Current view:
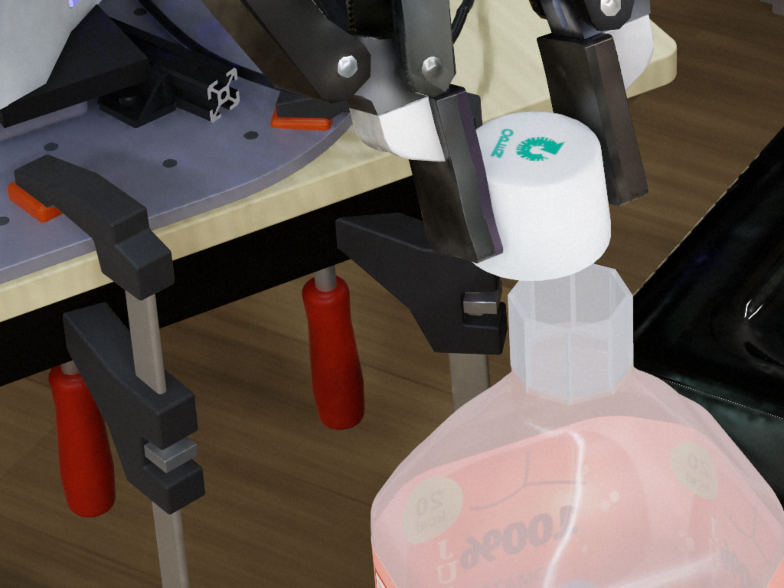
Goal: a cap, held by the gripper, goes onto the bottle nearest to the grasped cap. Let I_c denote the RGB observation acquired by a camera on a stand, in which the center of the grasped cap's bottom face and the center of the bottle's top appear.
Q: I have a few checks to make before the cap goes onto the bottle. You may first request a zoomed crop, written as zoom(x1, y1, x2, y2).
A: zoom(350, 80, 680, 410)
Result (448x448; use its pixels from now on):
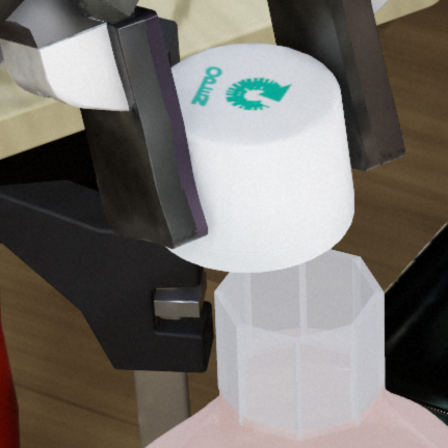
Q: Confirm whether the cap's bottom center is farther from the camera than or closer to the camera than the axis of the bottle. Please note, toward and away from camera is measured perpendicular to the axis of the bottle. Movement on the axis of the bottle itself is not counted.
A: closer
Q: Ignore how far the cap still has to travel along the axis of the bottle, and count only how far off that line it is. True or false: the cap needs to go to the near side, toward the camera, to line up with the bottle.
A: False
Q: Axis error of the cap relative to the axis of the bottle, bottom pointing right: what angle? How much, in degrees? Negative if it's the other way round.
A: 0
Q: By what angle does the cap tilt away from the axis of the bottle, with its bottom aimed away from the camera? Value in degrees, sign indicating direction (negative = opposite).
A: 1
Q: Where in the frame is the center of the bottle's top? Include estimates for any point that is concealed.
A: (298, 292)
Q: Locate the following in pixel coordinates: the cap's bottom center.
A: (252, 212)
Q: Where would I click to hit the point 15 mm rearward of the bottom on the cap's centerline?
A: (248, 135)
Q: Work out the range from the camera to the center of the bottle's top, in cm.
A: 64.9 cm
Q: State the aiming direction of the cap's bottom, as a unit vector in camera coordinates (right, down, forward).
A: [0.06, 0.79, 0.61]
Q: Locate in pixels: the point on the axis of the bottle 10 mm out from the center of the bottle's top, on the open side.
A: (297, 242)
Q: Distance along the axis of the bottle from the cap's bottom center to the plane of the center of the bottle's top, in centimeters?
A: 1.72 cm
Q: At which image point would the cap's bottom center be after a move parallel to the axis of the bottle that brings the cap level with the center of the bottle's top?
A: (254, 297)
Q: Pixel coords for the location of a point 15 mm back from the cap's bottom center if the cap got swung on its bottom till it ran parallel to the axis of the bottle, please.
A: (249, 135)
